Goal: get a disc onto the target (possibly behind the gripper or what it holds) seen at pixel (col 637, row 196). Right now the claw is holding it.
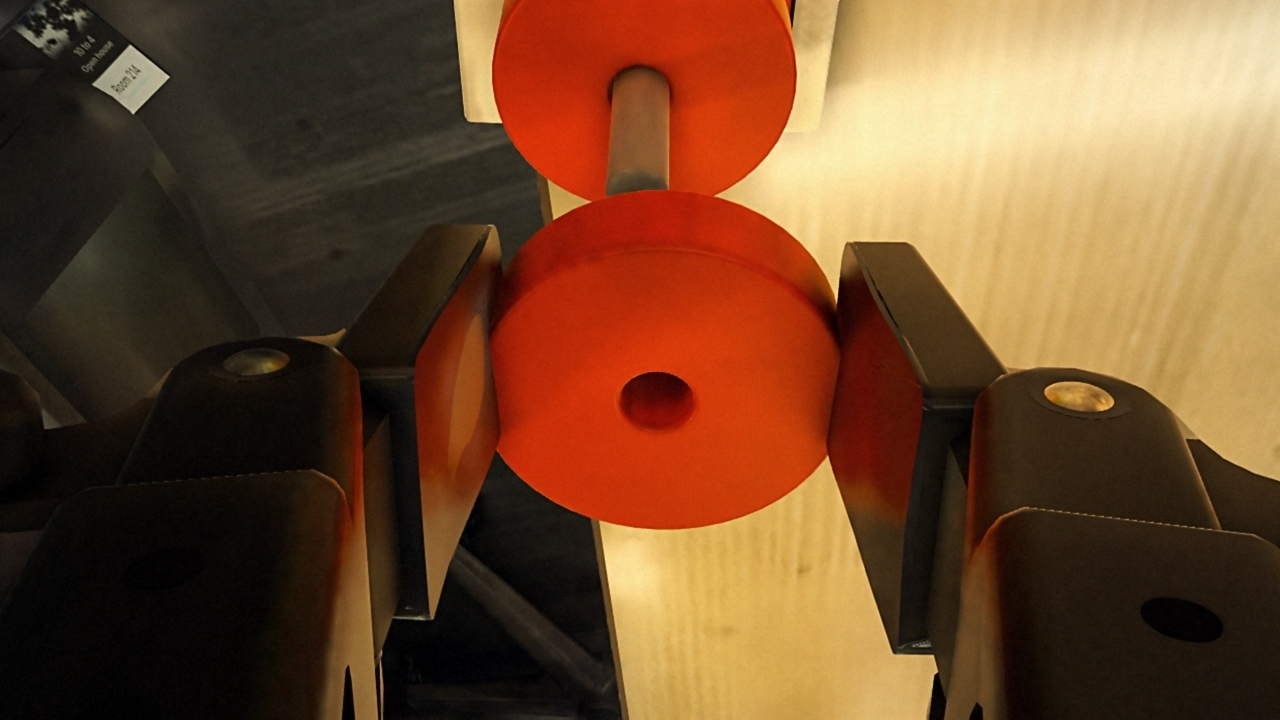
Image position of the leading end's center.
[663, 340]
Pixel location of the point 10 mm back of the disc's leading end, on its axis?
[661, 401]
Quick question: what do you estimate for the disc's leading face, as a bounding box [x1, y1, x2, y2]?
[488, 187, 840, 466]
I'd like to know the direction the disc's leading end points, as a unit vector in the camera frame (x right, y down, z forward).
[0.03, -0.62, 0.78]
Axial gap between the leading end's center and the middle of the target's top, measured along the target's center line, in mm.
13.5 mm
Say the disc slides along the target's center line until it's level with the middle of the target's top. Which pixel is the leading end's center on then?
[664, 259]
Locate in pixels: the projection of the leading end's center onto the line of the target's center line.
[634, 275]
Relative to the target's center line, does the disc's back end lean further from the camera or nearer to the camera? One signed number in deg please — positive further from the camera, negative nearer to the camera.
-5
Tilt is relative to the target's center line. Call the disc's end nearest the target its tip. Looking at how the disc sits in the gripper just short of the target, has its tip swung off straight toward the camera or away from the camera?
Its tip has swung 5° away from the camera.
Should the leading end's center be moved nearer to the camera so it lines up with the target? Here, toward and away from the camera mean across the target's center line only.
yes
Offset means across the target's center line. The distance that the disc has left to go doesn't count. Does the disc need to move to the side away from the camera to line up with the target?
No
